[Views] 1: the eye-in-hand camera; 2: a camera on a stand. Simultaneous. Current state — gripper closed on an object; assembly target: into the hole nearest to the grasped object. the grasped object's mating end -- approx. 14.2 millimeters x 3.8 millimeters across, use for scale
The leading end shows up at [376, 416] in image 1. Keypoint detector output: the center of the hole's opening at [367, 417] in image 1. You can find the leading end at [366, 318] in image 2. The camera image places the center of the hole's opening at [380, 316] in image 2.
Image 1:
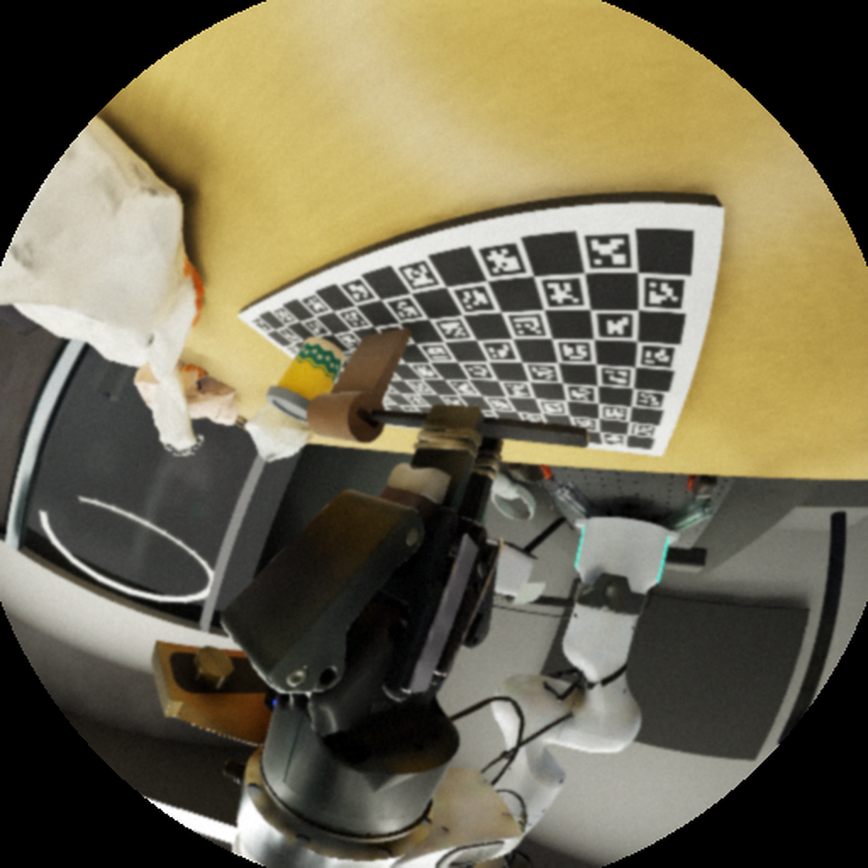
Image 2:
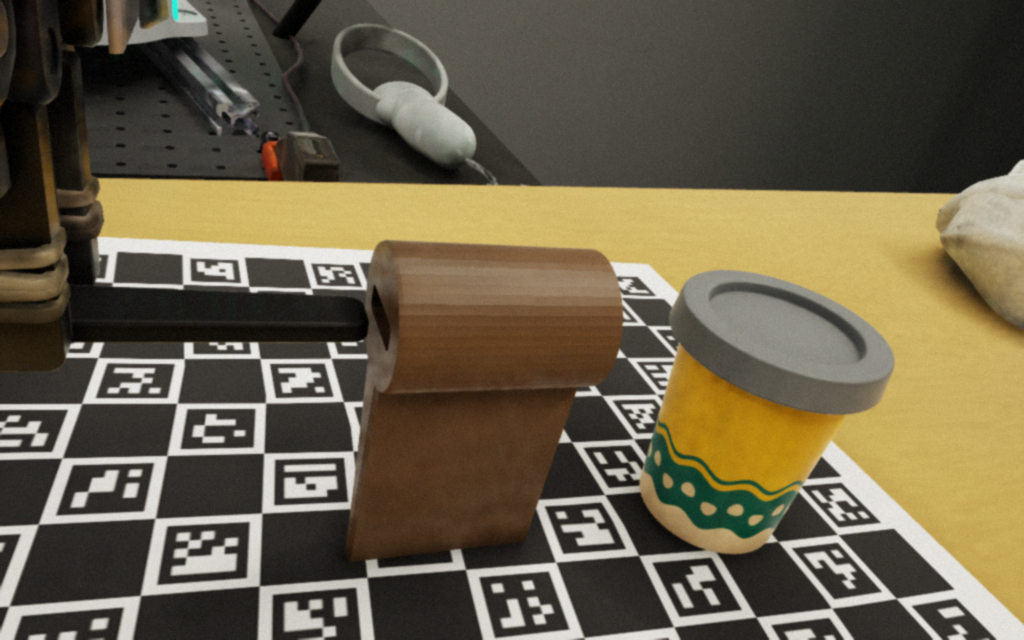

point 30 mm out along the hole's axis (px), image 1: [411, 420]
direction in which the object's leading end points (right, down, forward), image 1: [-0.79, -0.10, 0.61]
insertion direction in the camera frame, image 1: [-0.79, -0.08, 0.61]
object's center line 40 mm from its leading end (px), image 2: [112, 312]
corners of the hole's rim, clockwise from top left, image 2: [374, 281], [391, 329], [387, 354], [370, 305]
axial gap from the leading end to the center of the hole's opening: 1.4 mm
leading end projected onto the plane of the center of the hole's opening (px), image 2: [374, 318]
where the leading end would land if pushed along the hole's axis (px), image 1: [374, 416]
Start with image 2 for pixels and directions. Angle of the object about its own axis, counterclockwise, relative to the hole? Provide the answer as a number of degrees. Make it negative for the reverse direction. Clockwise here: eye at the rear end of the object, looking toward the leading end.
7
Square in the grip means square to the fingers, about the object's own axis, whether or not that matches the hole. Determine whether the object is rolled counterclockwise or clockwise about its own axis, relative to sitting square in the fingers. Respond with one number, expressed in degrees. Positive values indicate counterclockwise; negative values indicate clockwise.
6
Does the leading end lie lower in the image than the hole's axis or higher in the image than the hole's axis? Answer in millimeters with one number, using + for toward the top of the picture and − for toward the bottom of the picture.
-0.3
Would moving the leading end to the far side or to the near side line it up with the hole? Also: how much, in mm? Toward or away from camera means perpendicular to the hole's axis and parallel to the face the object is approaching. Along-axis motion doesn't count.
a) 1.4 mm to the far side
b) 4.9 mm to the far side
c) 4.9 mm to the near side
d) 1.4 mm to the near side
c
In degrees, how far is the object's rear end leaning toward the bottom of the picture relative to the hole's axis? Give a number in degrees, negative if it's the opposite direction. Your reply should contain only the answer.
-1
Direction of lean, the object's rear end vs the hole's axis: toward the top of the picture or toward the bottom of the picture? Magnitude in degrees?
up, 1°
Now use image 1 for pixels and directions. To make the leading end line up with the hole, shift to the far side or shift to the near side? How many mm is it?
near side, 4.9 mm
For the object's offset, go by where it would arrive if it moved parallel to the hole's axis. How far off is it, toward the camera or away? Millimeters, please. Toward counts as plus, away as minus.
-4.9 mm
